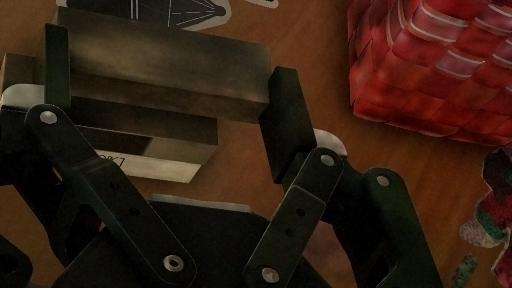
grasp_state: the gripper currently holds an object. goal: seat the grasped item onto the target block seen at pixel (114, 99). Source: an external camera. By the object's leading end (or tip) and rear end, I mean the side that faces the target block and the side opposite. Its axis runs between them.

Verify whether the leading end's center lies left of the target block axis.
no
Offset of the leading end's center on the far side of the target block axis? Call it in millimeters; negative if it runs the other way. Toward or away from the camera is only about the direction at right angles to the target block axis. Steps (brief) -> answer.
Leading end at [156, 78], target block at [114, 99]
Gap along the axis ≈ 7.0 mm
Pushed straight on, it lands at [150, 89]
Its miss has a component of 25.5 px away from the camera
Scale that way ≈ 2.34 px/mm
Offset = 25.5 / 2.34 = 10.9 mm
Answer: 10.9
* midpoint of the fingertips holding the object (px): [165, 51]
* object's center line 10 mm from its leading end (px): [165, 63]
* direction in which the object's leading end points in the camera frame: [-0.38, 0.46, 0.80]
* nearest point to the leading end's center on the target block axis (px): [120, 89]
